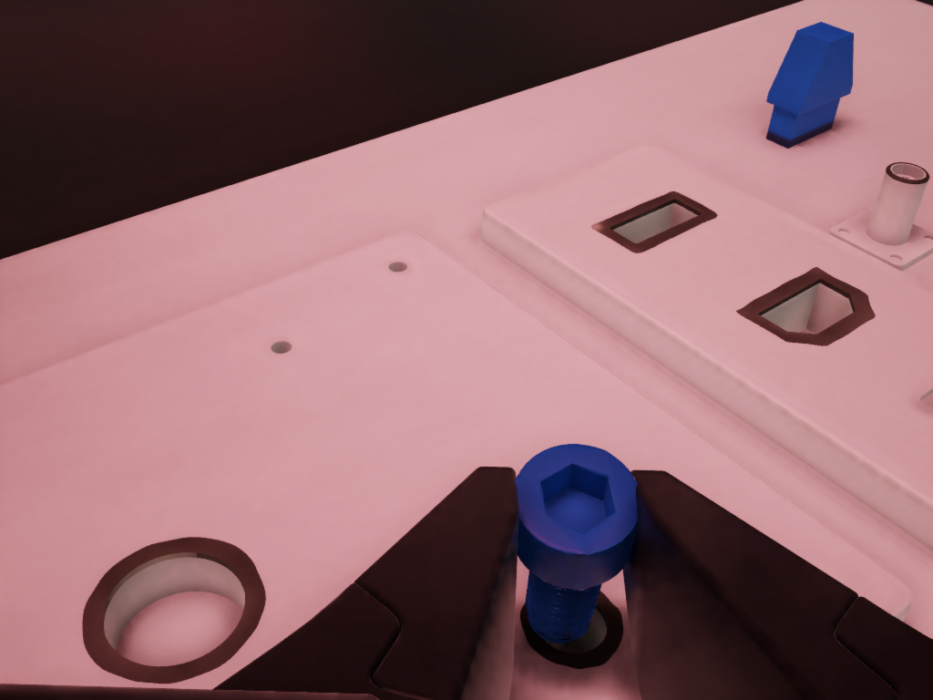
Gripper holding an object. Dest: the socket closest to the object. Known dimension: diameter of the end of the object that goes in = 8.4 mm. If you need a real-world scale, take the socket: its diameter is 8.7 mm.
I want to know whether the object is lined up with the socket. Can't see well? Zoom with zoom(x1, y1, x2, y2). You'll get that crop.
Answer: zoom(400, 310, 790, 700)
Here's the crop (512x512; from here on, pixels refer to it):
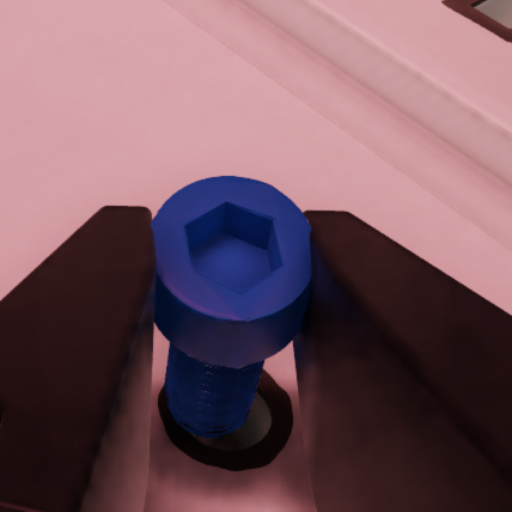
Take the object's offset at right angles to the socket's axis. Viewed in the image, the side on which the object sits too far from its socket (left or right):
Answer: Left
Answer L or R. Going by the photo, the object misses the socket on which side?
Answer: L
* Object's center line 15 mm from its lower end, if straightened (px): (223, 287)
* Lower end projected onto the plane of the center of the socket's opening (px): (205, 409)
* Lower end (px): (208, 395)
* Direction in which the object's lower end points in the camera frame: [0.00, 0.61, 0.79]
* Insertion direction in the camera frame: [-0.03, 0.78, 0.62]
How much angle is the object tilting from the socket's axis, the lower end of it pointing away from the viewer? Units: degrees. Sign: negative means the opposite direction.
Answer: 14
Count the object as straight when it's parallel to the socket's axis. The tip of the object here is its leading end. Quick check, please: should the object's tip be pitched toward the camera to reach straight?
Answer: Yes
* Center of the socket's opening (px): (225, 410)
